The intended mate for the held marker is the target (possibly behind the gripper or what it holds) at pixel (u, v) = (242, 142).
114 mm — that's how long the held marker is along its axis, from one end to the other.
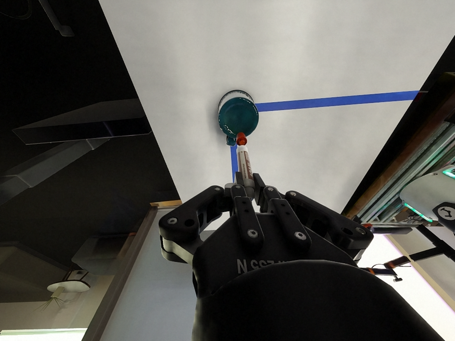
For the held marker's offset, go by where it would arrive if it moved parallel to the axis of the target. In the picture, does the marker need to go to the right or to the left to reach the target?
It needs to go to the right.
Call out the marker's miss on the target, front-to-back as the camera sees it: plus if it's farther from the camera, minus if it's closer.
+4.0 mm
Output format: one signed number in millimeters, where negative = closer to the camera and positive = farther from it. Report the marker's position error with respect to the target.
4.0
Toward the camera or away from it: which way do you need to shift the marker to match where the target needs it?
Toward
